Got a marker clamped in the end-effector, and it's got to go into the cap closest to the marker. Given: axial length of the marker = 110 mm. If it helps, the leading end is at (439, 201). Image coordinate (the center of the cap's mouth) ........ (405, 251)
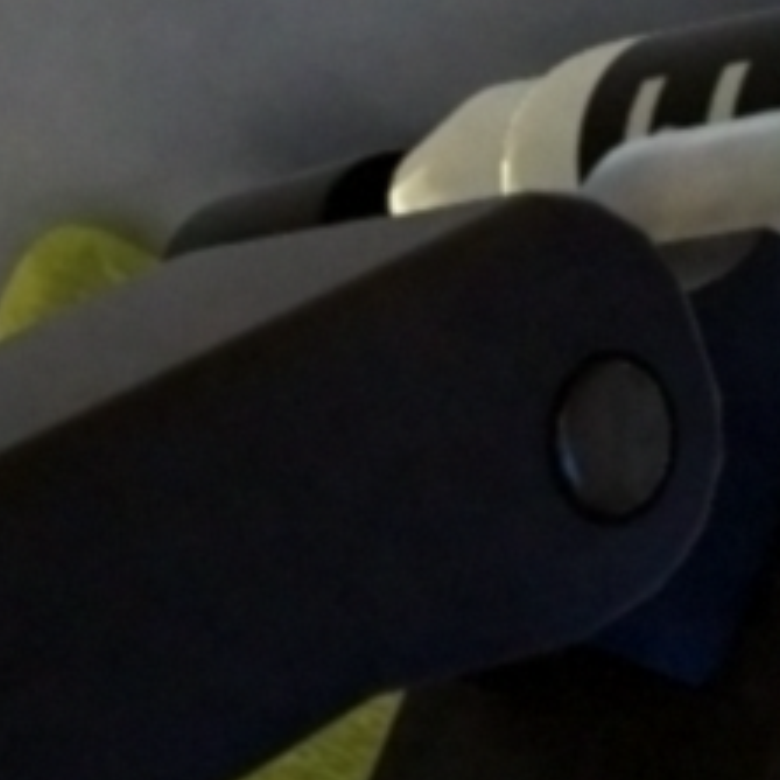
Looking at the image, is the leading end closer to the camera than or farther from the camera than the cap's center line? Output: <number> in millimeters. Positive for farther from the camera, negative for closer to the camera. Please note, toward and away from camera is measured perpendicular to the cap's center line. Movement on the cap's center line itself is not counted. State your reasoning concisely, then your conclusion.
Leading end at (439, 201), cap at (405, 251)
Gap along the axis ≈ 8.6 mm
Pushed straight in, it lands at (377, 225)
Its miss has a component of 18.4 px closer to the camera
Scale that way ≈ 11.71 px/mm
Offset = 18.4 / 11.71 = 1.6 mm
=> -1.6
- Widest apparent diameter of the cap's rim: 203 px
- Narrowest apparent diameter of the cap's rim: 169 px
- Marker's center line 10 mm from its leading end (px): (519, 190)
